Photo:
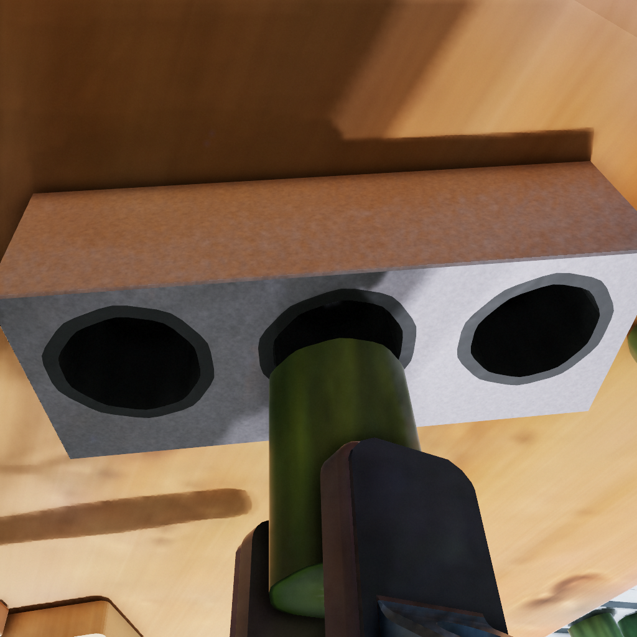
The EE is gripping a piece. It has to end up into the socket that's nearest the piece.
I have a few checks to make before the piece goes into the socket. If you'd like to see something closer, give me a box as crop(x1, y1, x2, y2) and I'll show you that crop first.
crop(150, 170, 430, 450)
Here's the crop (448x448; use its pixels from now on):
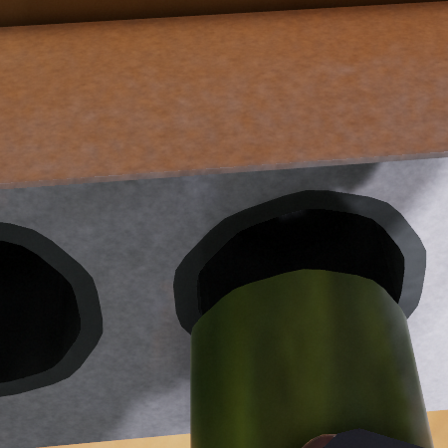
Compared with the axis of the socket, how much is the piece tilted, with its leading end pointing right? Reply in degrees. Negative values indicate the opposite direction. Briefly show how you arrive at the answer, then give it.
Leading end at (301, 344)
10 mm back along its center line: (308, 411)
If it were straight, that would be at (312, 409)
The difference has a component of 4.5 px left
At about 8.56 px/mm, that's 4.5 / 8.56 = 0.5 mm
Its tail end leans asin(0.5 / 10) = 3° that way, so its leading end points right
So: 3
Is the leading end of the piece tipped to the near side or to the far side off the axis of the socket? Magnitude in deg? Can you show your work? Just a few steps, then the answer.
If it were straight, the piece would be seen about 50° from end-on
It's seen about 52° from end-on
Its tail end leans 52 - 50 = 2° to the far side, so its leading end points to the near side
So: near side, 2 degrees
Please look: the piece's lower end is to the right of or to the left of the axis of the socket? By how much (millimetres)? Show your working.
Leading end at (301, 344), socket at (303, 288)
Gap along the axis ≈ 9.4 mm
Pushed straight in, it lands at (291, 289)
Its miss has a component of 12.0 px left
Scale that way ≈ 7.58 px/mm
Offset = 12.0 / 7.58 = 1.6 mm
So: left, 1.6 mm
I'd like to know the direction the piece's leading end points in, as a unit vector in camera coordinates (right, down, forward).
[-0.06, -0.71, 0.71]
